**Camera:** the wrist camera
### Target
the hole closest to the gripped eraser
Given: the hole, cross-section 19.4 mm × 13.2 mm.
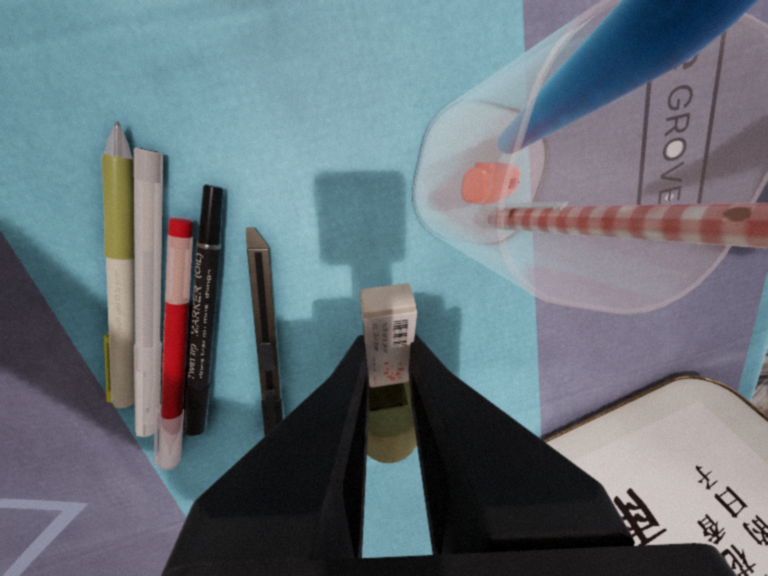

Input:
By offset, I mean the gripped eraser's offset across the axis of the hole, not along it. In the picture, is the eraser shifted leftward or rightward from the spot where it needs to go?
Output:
It's shifted rightward.
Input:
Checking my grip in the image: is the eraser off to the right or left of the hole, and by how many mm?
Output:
Right, 1.5 mm
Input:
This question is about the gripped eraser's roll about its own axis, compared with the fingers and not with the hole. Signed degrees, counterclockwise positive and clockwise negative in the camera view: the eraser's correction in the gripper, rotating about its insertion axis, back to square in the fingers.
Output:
-7.0°
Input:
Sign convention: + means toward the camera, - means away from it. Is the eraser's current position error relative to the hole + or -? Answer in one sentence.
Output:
The error is +.
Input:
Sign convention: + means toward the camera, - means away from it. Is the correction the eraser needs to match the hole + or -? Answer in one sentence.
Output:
The correction is -.
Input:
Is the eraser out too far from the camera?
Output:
No
